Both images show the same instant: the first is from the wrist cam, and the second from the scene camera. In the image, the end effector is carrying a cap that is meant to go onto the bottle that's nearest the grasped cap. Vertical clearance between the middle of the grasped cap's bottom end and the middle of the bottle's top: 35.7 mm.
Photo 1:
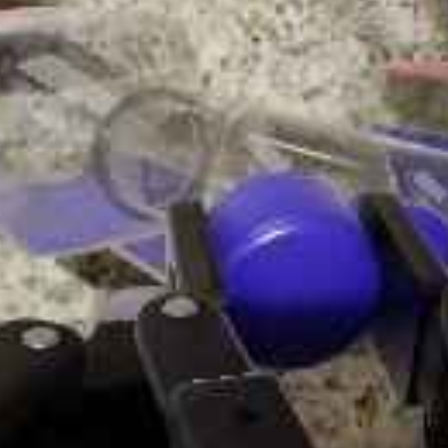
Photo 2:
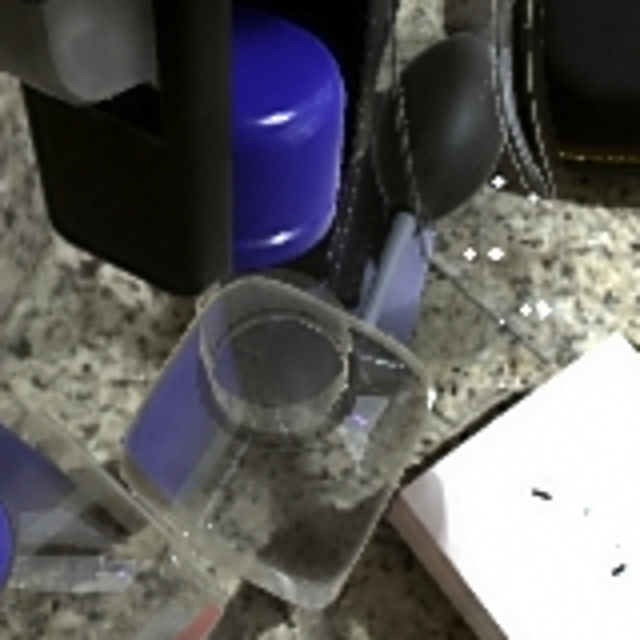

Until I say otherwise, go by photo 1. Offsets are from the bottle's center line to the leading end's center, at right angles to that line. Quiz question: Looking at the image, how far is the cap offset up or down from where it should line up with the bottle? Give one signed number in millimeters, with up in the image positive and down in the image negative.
-8.6 mm

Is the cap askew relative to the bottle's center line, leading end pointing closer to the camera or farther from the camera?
farther

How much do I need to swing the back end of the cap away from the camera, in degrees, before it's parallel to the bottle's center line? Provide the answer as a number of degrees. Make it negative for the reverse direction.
14.7

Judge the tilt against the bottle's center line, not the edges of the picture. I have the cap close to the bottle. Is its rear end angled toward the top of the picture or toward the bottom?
Bottom

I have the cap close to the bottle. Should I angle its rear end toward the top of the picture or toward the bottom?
Top
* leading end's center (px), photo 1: (277, 249)
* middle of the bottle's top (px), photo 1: (194, 168)
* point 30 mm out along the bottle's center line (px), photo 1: (268, 195)
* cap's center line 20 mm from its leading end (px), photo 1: (299, 302)
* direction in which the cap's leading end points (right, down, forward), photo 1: [-0.05, -0.40, 0.92]
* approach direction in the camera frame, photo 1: [-0.40, -0.20, 0.89]
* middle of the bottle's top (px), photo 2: (276, 336)
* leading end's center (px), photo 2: (219, 194)
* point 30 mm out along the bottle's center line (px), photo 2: (269, 257)
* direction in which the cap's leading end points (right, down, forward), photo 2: [-0.18, 0.64, 0.74]
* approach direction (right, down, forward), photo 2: [-0.16, 0.29, 0.94]
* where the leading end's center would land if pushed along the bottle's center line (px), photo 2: (239, 302)
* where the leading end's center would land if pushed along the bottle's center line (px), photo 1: (189, 209)

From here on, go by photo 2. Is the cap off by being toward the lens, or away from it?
Away from the lens, 7.0 mm.

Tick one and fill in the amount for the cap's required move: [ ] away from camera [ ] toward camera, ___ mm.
Toward camera, 7.0 mm
